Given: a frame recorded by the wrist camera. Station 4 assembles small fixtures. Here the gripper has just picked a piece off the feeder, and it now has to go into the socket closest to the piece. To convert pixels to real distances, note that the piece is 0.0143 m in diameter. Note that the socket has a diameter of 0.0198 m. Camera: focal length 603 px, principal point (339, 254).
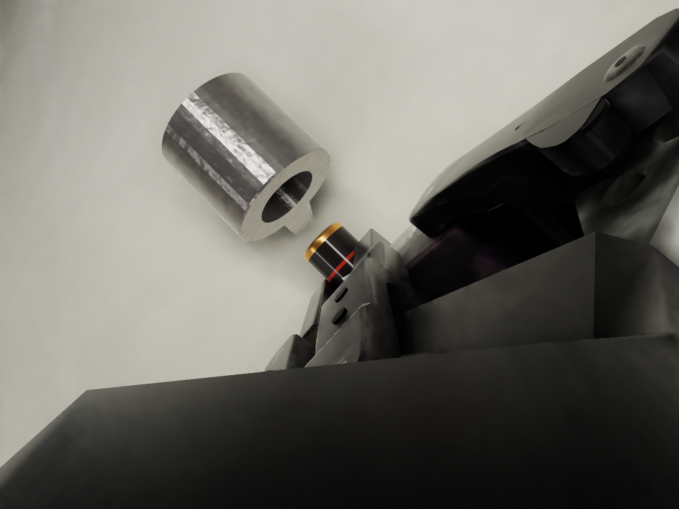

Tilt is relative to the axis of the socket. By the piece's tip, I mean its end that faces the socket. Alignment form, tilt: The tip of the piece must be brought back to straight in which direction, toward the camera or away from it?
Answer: The tip must be brought back 7° away from the camera.

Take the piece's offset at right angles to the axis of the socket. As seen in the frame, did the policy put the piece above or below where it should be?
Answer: Below

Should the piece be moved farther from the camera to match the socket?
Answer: Yes

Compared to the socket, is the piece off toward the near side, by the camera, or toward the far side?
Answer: Toward the near side, 2.0 mm.
